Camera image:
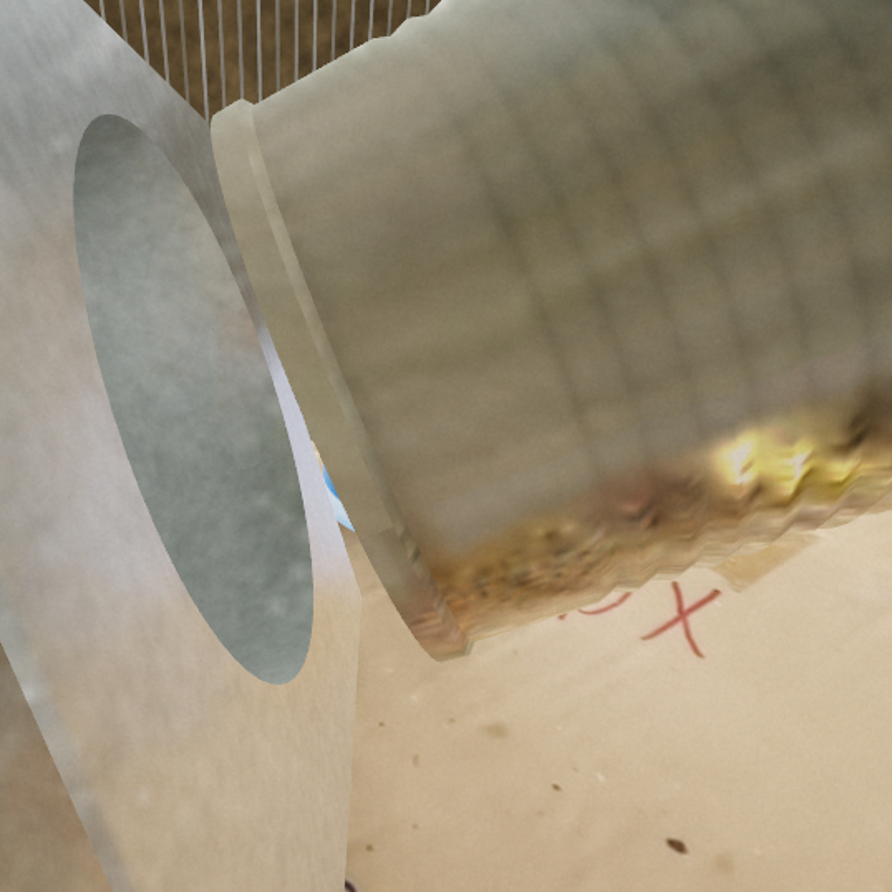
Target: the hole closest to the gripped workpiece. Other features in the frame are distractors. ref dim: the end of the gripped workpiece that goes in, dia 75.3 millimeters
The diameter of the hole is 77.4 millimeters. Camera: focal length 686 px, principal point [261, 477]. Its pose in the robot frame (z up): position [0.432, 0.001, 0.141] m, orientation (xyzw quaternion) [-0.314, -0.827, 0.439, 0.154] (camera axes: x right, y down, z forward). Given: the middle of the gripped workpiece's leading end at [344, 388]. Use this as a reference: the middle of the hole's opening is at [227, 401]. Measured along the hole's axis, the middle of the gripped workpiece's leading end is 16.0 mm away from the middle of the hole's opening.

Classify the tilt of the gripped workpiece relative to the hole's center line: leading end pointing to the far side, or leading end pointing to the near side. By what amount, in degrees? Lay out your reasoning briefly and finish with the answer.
If it were straight, the gripped workpiece would be seen about 85° from end-on
It's seen about 84° from end-on
Its back end leans 85 - 84 = 1° to the near side, so its leading end points to the far side
Answer: far side, 1°
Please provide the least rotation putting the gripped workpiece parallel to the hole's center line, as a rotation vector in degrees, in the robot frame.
[-4, -4, -1]
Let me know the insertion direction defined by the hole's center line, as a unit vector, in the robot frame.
[0.68, -0.65, -0.34]
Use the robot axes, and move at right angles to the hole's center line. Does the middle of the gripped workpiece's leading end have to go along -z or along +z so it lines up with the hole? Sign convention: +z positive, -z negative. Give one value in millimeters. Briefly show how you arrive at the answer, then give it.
Move toward the bottom of the picture ≈ -3.1 mm, along [0.08, 0.53, -0.85]
Move to the far side ≈ -0.7 mm, along [-0.72, -0.55, -0.41]
z: -3.1 × -0.85 + -0.7 × -0.41 = 2.9 mm
Answer: +2.9
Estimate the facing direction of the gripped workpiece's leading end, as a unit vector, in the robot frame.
[0.67, -0.60, -0.43]
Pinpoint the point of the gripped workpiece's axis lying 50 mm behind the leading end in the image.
[741, 217]
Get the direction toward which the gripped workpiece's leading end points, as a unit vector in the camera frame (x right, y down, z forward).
[-0.89, 0.36, 0.27]
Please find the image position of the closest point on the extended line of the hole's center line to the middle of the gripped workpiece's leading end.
[336, 366]
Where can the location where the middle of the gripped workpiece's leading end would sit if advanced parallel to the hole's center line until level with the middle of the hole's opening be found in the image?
[235, 422]
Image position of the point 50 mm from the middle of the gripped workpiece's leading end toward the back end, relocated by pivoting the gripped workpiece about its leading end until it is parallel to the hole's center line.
[749, 261]
